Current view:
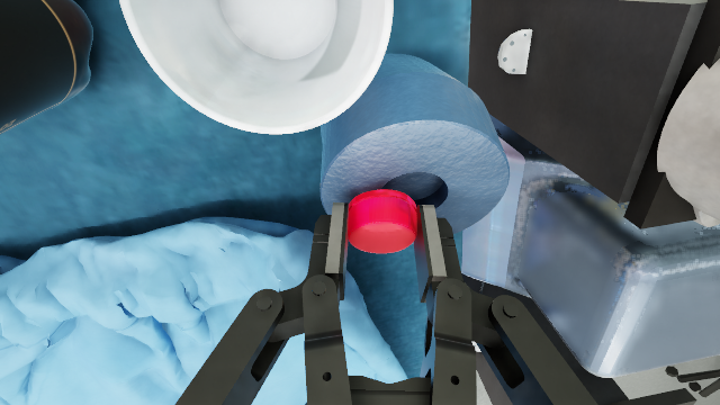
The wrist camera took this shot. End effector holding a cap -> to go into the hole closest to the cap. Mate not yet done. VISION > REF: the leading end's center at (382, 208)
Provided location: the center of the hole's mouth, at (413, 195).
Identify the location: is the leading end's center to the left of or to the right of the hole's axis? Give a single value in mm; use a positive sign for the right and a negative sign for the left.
-15.2
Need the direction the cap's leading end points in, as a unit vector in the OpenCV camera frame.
[0.03, -0.83, 0.56]
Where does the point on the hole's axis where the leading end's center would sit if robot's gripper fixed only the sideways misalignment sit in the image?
(415, 207)
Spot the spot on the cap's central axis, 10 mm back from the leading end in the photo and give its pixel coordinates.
(382, 227)
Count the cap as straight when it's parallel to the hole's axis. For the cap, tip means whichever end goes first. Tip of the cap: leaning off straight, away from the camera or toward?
Toward
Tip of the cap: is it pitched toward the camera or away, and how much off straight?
Toward, 4°
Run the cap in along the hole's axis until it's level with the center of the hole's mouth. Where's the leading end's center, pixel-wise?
(381, 197)
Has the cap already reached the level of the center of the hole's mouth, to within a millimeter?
No
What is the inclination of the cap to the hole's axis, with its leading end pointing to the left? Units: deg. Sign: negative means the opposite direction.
-4
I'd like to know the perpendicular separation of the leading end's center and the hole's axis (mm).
15.3
